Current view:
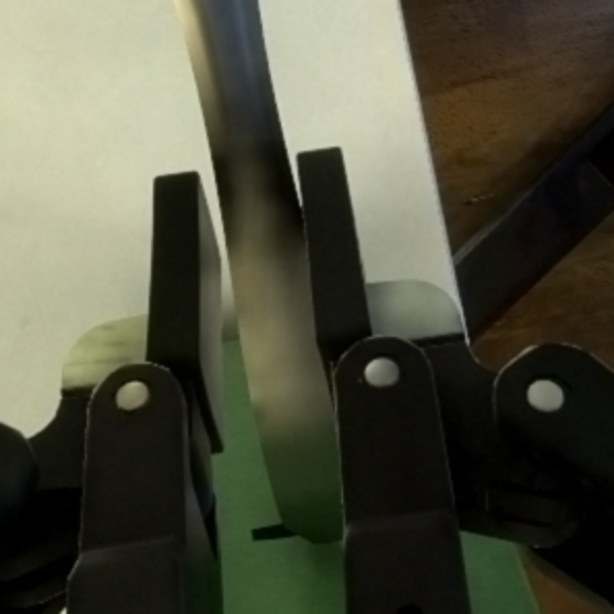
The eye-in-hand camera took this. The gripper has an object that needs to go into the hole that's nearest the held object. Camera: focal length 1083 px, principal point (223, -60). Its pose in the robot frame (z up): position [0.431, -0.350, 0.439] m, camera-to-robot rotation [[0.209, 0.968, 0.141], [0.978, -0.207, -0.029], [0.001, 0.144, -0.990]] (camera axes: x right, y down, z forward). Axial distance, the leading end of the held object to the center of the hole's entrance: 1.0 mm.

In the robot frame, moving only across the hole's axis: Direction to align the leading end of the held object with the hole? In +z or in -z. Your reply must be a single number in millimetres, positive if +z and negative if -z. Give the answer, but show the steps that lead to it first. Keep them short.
Move right ≈ -5.7 mm, along [0.00, 1.00, -0.07]
Move away from the camera ≈ 5.9 mm, along [0.00, -0.07, -1.00]
z: -5.7 × -0.07 + 5.9 × -1.0 = -5.5 mm
=> -5.5

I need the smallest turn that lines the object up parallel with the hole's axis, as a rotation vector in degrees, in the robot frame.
[0, -15, 1]

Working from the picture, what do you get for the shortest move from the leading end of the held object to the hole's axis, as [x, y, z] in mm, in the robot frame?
[0.0, -6.1, -5.5]

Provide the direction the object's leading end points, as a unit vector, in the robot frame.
[0.97, -0.02, -0.26]

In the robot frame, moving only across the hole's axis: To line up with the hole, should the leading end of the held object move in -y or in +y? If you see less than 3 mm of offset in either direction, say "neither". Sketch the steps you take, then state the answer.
Move right ≈ -5.7 mm, along [0.00, 1.00, -0.07]
Move away from the camera ≈ 5.9 mm, along [0.00, -0.07, -1.00]
y: -5.7 × 1.0 + 5.9 × -0.07 = -6.1 mm
=> -y

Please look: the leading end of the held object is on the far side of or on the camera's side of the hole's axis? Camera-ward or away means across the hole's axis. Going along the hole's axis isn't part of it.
Camera's side

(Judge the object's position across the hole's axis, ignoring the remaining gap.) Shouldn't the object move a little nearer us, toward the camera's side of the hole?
No

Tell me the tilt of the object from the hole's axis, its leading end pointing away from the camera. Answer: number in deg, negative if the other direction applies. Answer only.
15

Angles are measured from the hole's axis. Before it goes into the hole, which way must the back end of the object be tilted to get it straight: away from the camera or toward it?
The back end must be tilted 15° away from the camera.

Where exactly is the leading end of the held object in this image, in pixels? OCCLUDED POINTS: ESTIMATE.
(328, 537)

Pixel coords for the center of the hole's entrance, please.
(296, 528)

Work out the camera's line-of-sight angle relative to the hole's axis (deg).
53°

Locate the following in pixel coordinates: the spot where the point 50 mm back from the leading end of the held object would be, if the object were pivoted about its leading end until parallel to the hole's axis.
(275, 295)

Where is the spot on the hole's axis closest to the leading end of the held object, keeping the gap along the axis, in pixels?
(295, 523)

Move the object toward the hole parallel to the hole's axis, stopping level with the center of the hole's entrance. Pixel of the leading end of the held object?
(329, 542)
